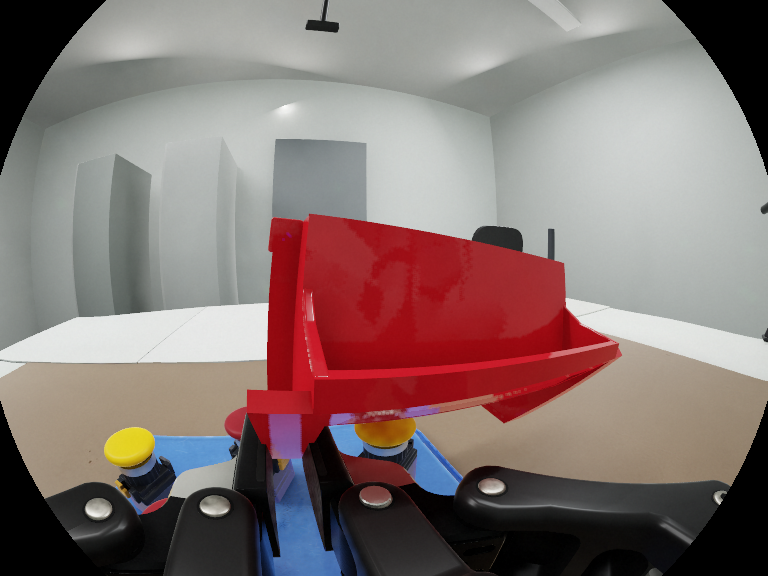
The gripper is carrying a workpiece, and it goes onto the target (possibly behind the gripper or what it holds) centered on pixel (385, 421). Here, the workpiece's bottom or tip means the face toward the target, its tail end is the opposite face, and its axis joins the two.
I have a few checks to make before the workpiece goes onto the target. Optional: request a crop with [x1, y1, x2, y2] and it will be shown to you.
[230, 140, 580, 490]
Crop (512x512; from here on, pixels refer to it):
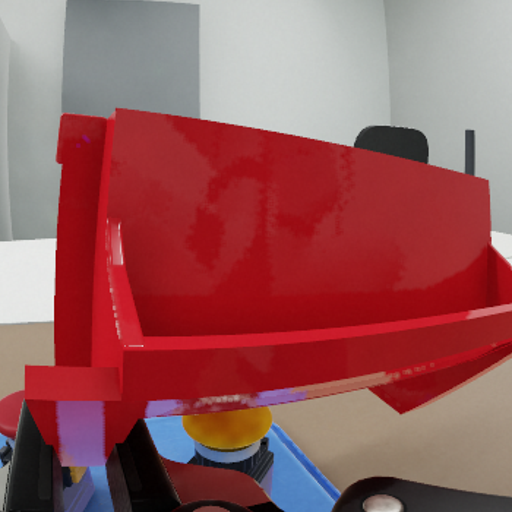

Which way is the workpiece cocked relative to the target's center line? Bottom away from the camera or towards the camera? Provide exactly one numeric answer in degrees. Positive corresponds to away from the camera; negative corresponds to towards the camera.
0

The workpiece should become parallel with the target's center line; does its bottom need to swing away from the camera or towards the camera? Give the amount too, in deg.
0°

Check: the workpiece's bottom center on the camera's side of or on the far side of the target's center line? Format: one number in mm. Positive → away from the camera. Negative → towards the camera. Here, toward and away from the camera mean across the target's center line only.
1

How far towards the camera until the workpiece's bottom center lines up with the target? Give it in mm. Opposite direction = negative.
1

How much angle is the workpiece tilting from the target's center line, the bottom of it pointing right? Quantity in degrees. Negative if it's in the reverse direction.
-8

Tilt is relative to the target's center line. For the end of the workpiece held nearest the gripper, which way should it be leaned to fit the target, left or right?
left

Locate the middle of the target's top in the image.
[226, 411]

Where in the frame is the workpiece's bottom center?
[200, 335]

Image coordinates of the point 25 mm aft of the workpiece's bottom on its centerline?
[207, 277]

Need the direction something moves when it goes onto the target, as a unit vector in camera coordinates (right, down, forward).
[0.01, 0.99, 0.14]

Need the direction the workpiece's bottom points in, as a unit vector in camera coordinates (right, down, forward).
[-0.13, 0.98, 0.13]

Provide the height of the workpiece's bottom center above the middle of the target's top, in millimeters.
37

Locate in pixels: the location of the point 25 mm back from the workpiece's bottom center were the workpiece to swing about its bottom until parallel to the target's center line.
[198, 276]

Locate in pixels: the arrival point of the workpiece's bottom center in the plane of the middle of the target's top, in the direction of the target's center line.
[203, 410]
